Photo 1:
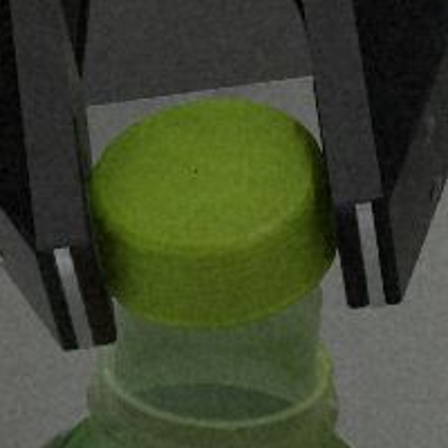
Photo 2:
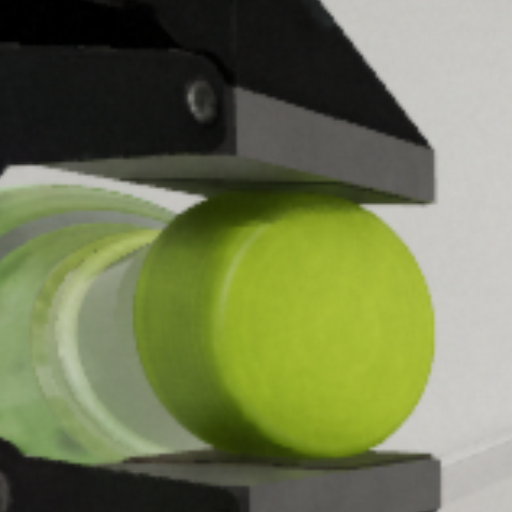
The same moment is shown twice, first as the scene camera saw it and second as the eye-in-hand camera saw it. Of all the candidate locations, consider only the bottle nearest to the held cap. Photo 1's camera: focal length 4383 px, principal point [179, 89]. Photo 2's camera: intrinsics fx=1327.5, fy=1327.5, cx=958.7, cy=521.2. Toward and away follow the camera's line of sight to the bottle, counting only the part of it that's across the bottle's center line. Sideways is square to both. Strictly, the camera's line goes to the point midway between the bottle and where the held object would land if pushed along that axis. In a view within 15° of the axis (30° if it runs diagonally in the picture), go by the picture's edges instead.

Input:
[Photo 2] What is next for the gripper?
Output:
Swing the held cap's back end 15.2° up in the image and 5.6° toward the camera, pivoting on its leading end. Then push it straight on.
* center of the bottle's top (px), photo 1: [220, 291]
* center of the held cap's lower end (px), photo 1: [218, 246]
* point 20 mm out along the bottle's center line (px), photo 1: [229, 151]
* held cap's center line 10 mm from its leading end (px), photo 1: [207, 186]
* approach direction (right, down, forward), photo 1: [-0.05, 0.88, 0.48]
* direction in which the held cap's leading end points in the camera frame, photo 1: [0.15, 0.76, 0.64]
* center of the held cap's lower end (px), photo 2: [262, 326]
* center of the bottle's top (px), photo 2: [236, 332]
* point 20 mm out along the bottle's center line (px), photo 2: [321, 297]
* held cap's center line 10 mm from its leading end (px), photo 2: [323, 328]
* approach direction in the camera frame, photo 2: [-0.79, 0.11, 0.60]
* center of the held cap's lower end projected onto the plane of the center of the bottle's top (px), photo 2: [236, 337]
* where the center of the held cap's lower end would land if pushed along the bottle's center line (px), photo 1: [215, 291]
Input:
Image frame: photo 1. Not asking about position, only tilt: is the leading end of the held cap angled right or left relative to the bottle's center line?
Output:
right
